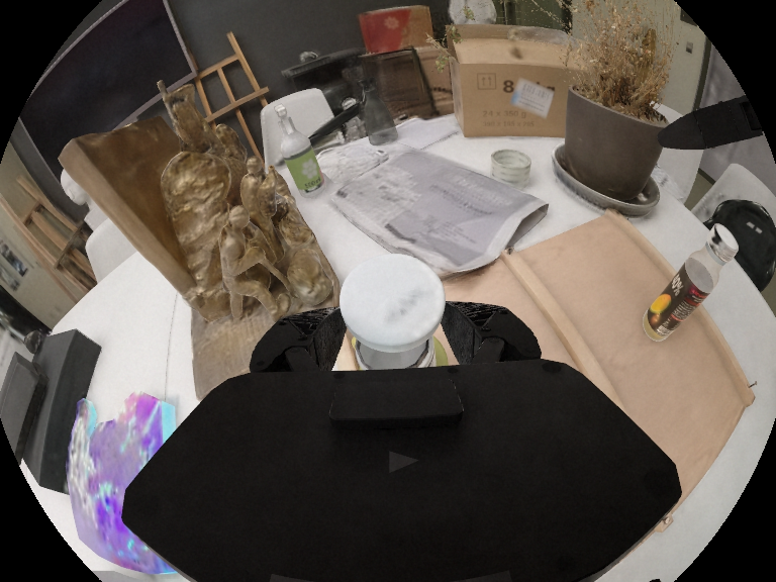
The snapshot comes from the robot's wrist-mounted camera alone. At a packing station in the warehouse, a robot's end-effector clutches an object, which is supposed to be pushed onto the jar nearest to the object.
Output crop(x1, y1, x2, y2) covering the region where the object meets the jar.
crop(320, 210, 510, 400)
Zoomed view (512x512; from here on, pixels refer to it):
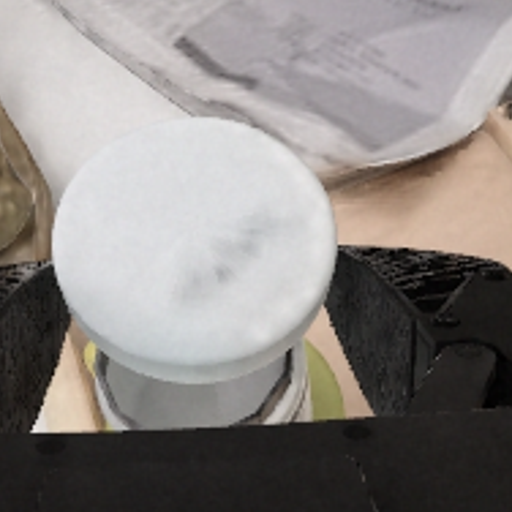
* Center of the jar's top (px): [191, 346]
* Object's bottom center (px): [195, 252]
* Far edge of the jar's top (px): [163, 267]
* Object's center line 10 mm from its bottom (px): [194, 229]
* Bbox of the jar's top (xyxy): [94, 261, 292, 441]
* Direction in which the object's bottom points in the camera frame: [0.04, 0.51, 0.86]
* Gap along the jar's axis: 0.0393 m
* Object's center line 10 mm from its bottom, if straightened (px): [186, 226]
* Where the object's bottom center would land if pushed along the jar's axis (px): [221, 334]
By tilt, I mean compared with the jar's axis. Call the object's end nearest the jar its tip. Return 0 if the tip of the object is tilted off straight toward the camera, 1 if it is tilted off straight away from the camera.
1
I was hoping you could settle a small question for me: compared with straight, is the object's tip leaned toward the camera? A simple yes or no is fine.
No
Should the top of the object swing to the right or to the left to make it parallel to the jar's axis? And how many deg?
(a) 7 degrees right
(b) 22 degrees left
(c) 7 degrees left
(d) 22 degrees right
c
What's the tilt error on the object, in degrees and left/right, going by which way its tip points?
7° left
